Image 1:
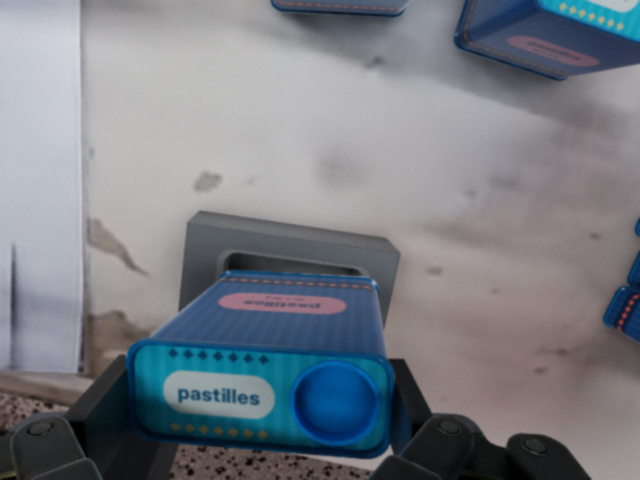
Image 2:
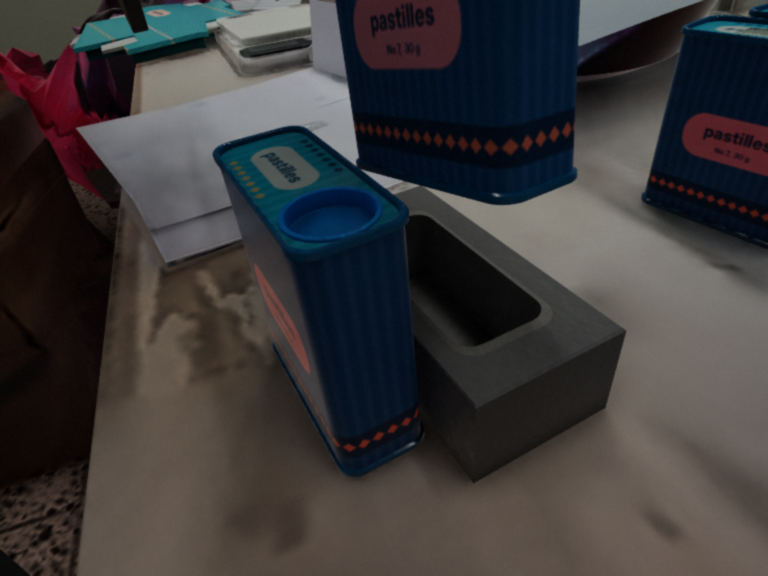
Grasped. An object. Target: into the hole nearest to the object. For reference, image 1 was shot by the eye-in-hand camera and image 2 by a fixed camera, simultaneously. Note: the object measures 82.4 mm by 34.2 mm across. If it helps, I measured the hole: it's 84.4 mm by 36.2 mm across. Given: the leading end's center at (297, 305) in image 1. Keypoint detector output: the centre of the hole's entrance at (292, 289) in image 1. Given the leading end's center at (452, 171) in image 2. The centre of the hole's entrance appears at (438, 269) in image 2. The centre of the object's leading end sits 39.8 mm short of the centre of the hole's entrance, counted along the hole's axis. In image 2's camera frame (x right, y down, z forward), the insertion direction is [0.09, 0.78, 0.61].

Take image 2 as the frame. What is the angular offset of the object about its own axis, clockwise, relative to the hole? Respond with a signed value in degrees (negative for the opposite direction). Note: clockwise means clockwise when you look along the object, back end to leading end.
-8

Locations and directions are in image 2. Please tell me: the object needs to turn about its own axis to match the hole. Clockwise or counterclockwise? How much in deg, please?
clockwise, 8°

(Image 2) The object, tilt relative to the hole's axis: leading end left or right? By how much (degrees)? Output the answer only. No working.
right, 3°

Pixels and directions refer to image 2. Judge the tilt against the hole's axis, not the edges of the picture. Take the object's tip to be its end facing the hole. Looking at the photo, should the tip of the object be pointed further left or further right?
It should be pointed further left.

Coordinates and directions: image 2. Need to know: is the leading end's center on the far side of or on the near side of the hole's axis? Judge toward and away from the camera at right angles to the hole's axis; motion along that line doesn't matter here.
far side

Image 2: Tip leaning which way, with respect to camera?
Toward the camera.

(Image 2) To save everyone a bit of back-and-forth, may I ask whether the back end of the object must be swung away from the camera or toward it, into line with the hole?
Toward
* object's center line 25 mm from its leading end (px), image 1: (290, 322)
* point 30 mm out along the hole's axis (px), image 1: (293, 308)
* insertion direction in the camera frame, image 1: [-0.08, -0.24, 0.97]
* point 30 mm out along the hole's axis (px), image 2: (436, 201)
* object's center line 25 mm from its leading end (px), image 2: (447, 94)
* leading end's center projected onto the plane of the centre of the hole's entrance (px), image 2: (453, 265)
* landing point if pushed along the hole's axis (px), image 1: (295, 279)

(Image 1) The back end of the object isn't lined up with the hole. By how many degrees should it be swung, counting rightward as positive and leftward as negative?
+9°
